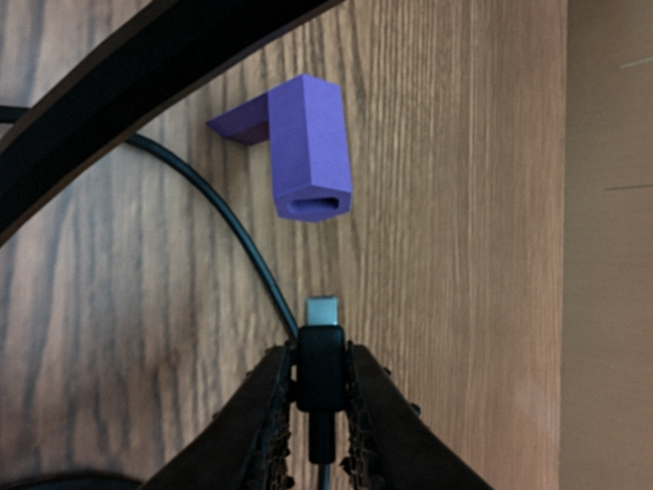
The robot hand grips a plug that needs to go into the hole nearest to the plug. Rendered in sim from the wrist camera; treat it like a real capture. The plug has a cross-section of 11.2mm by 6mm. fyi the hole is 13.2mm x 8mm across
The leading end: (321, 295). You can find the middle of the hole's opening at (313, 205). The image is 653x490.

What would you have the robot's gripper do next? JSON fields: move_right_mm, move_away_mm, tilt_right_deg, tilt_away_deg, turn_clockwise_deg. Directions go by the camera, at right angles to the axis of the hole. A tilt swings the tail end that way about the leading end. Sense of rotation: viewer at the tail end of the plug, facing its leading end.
{"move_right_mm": 0.0, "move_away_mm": -0.5, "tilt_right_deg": 4, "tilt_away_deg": -1, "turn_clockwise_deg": 10}
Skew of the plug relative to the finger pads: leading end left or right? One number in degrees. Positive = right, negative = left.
0
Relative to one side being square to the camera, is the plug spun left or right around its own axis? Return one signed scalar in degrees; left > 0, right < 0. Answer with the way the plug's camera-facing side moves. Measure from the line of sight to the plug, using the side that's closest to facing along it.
11
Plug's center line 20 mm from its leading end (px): (321, 383)
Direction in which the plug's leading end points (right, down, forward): [-0.01, -0.94, 0.33]
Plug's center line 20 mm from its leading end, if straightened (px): (328, 383)
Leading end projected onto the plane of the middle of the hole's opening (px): (313, 206)
